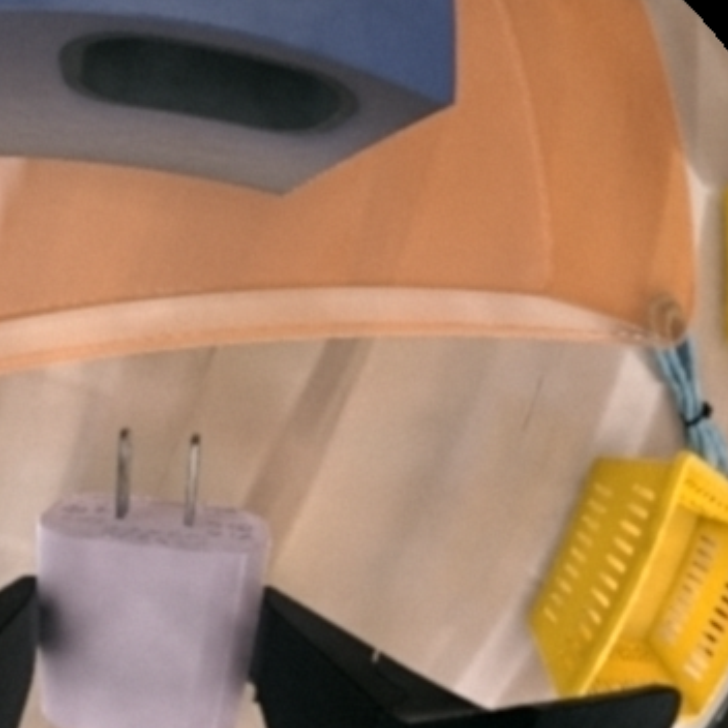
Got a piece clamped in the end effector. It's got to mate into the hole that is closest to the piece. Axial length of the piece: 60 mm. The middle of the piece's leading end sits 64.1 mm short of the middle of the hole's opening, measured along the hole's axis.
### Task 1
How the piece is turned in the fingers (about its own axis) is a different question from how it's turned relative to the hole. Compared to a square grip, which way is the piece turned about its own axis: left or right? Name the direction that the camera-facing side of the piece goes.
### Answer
left

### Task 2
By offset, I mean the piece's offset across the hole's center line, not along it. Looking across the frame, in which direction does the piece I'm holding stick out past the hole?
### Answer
To the right.

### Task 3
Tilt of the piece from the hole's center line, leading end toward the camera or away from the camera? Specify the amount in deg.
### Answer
away, 3.2°

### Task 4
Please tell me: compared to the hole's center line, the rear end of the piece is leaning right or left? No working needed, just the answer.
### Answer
right

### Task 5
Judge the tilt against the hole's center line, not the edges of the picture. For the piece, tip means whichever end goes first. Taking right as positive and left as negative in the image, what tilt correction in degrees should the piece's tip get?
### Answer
5.7°

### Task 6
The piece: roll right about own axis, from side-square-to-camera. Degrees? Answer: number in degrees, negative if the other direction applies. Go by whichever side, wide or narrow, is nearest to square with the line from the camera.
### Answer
-6.3
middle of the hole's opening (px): [206, 87]
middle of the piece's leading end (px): [161, 430]
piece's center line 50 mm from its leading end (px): [144, 668]
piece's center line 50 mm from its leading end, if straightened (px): [122, 658]
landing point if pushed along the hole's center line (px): [211, 88]
